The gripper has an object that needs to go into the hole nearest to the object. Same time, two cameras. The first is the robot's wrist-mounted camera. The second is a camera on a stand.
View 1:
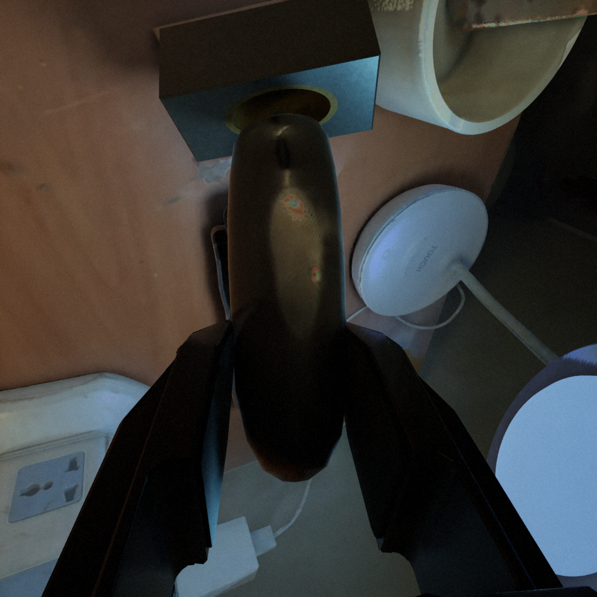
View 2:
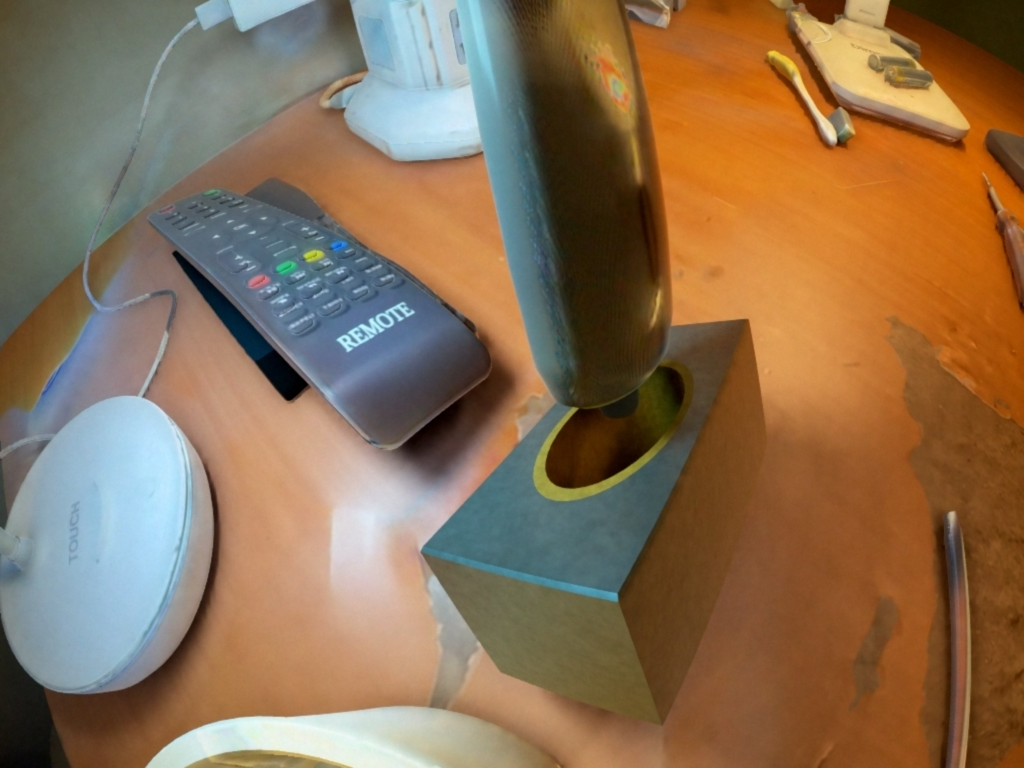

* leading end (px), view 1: x=279, y=117
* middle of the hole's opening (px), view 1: x=281, y=114
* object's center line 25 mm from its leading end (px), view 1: x=281, y=164
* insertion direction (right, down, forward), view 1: [-0.12, -0.95, 0.30]
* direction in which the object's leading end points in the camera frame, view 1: [-0.05, -0.90, 0.44]
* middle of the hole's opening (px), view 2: x=619, y=418
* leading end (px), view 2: x=619, y=409
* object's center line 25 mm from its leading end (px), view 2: x=600, y=270
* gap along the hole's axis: 1.5 mm
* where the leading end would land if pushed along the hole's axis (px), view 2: x=621, y=416
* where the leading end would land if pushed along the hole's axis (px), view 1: x=279, y=114

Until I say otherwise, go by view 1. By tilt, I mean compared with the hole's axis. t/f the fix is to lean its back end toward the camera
false

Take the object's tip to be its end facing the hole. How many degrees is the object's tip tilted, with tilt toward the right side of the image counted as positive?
3°

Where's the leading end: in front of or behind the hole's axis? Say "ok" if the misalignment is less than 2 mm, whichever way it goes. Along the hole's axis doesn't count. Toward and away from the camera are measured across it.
ok

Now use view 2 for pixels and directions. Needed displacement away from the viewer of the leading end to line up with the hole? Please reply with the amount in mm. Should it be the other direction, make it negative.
-0.5

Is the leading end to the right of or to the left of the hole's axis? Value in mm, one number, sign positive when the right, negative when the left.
0.5
